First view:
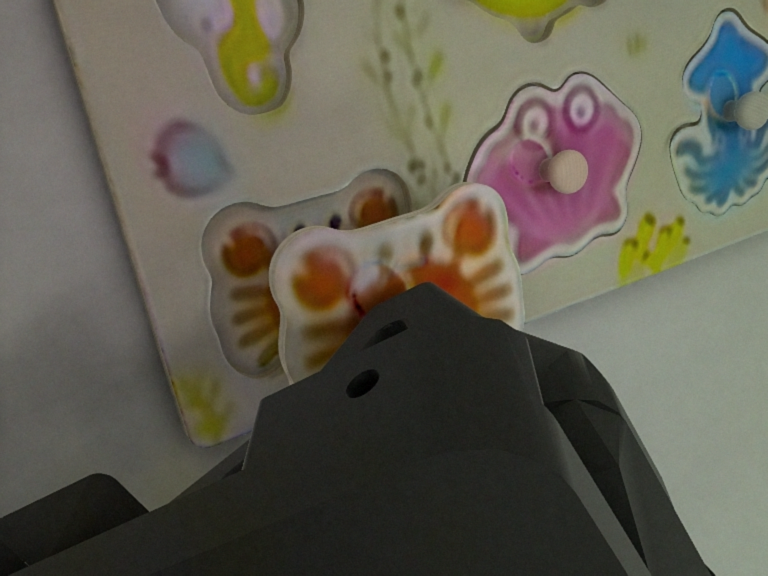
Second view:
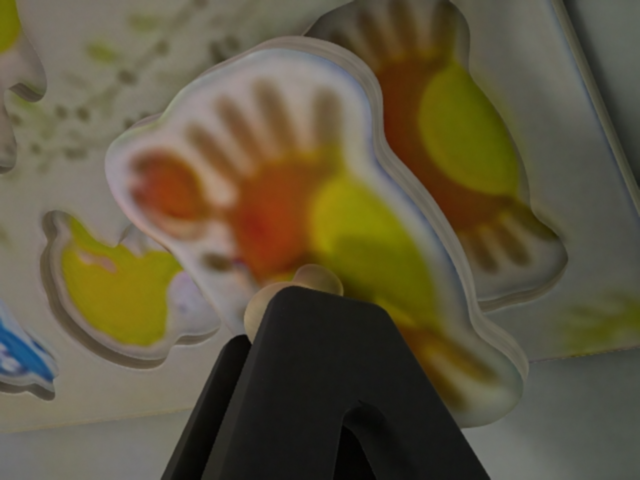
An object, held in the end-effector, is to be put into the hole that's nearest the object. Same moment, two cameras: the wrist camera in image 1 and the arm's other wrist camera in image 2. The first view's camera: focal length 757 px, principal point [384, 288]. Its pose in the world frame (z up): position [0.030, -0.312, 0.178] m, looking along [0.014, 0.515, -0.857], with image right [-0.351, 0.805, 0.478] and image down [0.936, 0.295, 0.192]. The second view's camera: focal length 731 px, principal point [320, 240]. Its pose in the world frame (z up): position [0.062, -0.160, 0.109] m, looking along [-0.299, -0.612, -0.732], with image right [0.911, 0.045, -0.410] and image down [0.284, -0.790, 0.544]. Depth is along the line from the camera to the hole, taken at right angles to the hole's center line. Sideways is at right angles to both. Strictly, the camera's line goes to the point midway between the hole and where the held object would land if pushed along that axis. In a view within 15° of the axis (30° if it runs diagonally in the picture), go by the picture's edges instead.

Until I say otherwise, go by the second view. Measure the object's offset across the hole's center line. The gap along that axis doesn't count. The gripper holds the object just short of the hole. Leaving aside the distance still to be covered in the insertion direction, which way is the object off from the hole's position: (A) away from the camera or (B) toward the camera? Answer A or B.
B

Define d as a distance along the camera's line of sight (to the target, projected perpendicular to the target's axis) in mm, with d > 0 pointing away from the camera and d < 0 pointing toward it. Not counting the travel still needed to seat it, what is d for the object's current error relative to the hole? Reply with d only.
-4

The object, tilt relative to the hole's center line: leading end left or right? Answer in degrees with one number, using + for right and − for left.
-2

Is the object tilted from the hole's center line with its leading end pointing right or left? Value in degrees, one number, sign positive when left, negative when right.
2
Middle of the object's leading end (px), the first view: [401, 300]
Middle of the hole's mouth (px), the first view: [322, 271]
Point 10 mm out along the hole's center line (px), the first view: [339, 278]
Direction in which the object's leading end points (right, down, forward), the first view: [-0.45, -0.21, 0.87]
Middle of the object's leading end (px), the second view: [315, 264]
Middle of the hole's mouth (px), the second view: [396, 179]
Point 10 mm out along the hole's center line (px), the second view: [376, 209]
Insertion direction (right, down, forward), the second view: [0.41, -0.54, 0.73]
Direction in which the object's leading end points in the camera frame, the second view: [0.39, -0.57, 0.73]
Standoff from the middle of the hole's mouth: 32 mm
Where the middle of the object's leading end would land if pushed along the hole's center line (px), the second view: [395, 155]
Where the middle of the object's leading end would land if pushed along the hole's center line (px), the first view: [338, 273]

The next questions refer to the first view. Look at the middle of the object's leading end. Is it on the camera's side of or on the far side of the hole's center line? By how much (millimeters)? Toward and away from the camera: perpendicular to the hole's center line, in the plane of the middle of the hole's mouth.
Far side, 4 mm
